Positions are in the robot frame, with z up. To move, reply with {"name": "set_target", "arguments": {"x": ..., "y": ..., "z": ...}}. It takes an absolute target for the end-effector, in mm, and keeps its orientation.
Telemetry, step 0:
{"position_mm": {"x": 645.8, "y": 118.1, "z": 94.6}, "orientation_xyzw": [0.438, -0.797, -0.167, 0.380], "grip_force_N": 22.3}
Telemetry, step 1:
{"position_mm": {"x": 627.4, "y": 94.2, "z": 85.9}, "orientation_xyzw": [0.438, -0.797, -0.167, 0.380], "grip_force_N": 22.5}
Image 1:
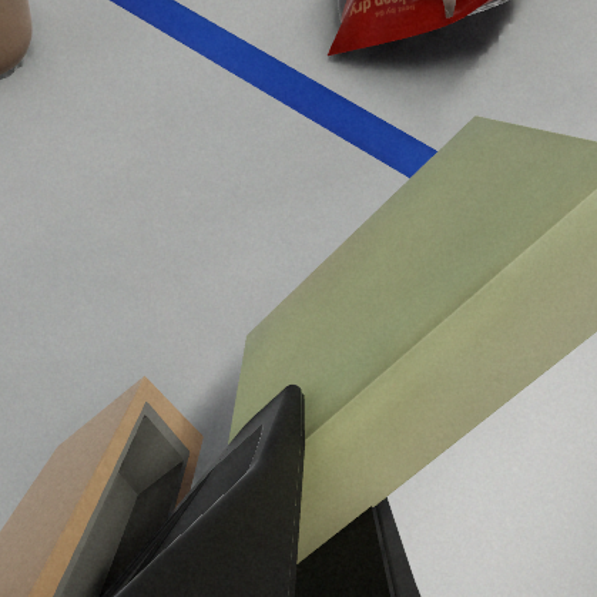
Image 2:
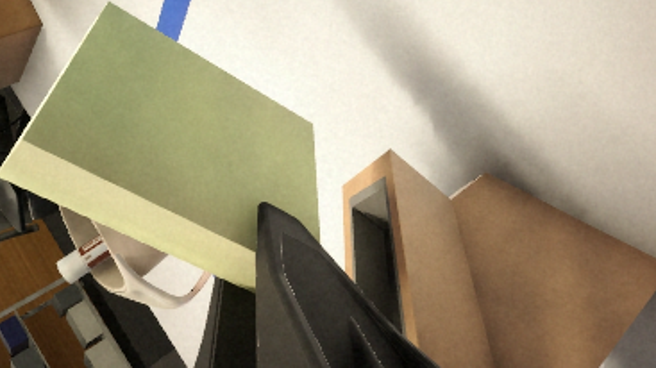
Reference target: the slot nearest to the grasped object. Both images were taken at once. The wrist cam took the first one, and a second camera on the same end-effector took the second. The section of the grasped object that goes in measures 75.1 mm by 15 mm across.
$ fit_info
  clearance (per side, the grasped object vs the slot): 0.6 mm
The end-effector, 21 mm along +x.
{"name": "set_target", "arguments": {"x": 648.4, "y": 94.2, "z": 85.9}}

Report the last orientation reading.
[0.438, -0.797, -0.167, 0.380]

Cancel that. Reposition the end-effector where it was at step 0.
{"name": "set_target", "arguments": {"x": 645.8, "y": 118.1, "z": 94.6}}
